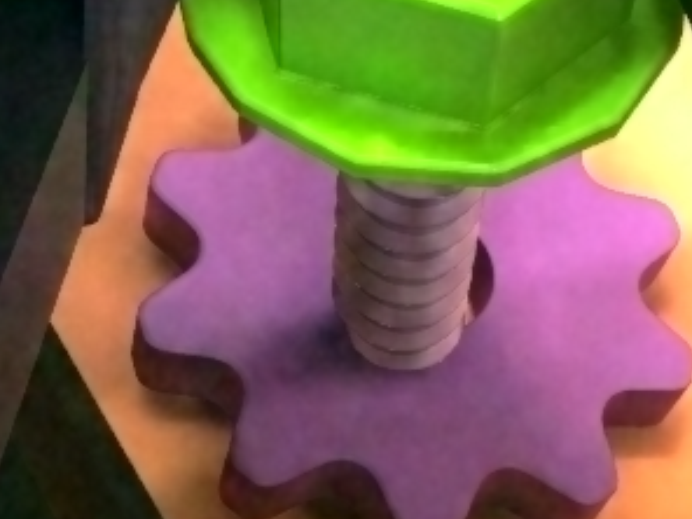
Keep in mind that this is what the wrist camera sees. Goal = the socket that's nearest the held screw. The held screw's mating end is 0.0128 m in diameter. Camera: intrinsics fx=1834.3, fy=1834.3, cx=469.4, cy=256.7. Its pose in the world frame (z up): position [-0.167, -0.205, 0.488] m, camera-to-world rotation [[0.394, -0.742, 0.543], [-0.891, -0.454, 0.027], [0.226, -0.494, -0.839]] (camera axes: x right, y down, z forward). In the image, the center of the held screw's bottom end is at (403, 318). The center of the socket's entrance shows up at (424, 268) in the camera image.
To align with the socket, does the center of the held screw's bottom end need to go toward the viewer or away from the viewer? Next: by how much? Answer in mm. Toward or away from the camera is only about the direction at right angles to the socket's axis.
7 mm away
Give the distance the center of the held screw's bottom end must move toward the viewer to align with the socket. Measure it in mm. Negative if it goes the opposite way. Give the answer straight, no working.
-7
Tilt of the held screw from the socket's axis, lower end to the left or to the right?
Right
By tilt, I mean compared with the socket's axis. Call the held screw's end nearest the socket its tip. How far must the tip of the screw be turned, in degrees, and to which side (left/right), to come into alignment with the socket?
8 degrees, left
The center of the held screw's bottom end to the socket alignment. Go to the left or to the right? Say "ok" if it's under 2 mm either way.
ok
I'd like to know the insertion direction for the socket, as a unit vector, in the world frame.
[0.00, 0.00, -1.00]
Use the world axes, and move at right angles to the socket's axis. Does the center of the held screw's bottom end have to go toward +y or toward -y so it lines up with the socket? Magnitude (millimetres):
1 mm +y
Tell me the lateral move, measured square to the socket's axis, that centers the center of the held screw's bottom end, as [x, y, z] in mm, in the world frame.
[7.1, 0.6, 0.0]
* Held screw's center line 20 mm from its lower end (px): (416, 197)
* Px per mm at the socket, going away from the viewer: 9.1
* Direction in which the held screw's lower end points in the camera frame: [-0.09, 0.52, 0.85]
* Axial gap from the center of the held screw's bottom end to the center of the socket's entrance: 2 mm
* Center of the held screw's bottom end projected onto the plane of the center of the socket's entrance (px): (398, 330)
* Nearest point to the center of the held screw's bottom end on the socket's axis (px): (429, 257)
